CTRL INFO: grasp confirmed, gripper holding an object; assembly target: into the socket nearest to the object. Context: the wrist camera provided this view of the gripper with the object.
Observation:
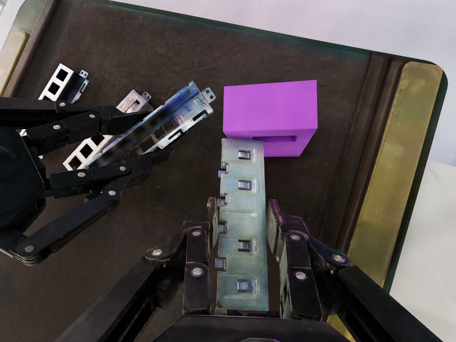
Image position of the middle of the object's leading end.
(241, 141)

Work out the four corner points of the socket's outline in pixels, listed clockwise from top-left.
(249, 136), (298, 135), (295, 141), (251, 142)

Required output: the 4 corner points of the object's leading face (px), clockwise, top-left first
(221, 136), (263, 139), (259, 147), (221, 144)

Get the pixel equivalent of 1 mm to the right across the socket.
1.3

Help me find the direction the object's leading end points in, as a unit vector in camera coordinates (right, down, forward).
[0.04, -0.95, 0.32]

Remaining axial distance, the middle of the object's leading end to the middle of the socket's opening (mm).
1.9 mm

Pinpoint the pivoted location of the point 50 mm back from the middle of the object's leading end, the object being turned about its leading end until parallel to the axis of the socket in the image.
(240, 206)

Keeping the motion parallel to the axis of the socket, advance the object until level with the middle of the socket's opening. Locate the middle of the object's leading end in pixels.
(241, 139)

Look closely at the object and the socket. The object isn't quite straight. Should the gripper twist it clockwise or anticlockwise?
anticlockwise

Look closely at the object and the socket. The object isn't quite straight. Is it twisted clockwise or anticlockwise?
clockwise

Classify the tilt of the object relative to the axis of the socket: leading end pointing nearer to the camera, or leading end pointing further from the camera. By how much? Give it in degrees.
Further, 12°

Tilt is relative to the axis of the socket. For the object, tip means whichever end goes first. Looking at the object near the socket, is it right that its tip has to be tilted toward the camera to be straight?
Yes

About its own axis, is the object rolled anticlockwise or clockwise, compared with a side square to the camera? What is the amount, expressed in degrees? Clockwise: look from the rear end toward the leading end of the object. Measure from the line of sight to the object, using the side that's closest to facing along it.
Clockwise, 6°

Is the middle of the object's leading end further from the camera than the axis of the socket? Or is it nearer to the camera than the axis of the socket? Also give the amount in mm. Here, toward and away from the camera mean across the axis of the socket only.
Hard to tell from this view: probably between 4.0 mm nearer and 9.0 mm further. I'd look again from closer, or from another side.

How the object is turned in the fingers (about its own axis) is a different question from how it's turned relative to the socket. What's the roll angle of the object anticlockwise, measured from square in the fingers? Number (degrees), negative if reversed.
-4
